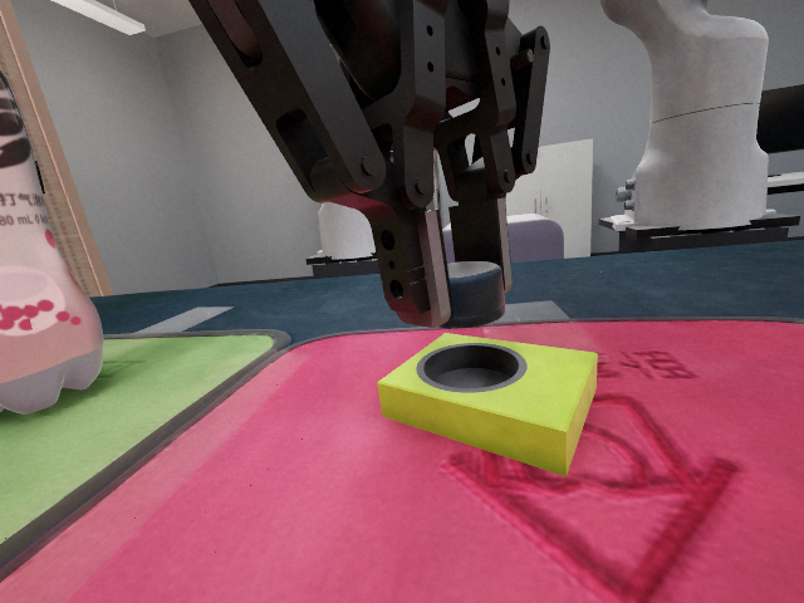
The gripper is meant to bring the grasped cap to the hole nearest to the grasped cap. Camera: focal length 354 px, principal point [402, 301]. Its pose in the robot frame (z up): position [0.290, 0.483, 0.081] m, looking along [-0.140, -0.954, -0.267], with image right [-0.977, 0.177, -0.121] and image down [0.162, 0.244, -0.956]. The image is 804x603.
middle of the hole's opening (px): [469, 364]
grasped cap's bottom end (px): [462, 314]
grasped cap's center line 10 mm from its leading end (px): [460, 288]
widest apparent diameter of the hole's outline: 95 px
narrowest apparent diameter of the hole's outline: 43 px
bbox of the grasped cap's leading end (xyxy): [421, 301, 505, 329]
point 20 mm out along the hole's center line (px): [466, 314]
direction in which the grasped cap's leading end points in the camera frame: [0.13, 0.95, 0.27]
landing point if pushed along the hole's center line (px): [465, 358]
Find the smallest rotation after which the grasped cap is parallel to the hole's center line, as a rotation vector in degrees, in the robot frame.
[0, -1, 0]
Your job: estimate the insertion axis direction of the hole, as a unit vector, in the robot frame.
[0.00, 0.00, -1.00]
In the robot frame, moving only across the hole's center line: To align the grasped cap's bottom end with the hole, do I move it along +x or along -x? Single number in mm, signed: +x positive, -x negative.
0.5
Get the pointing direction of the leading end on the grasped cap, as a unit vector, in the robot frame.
[-0.01, 0.00, -1.00]
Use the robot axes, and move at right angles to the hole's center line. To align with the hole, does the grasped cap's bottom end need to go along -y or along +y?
+y
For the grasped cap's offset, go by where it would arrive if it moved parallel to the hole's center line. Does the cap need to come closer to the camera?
Yes.
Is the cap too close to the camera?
No.
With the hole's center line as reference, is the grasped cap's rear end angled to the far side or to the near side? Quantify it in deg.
0.4° to the near side
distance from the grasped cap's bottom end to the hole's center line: 5.7 mm
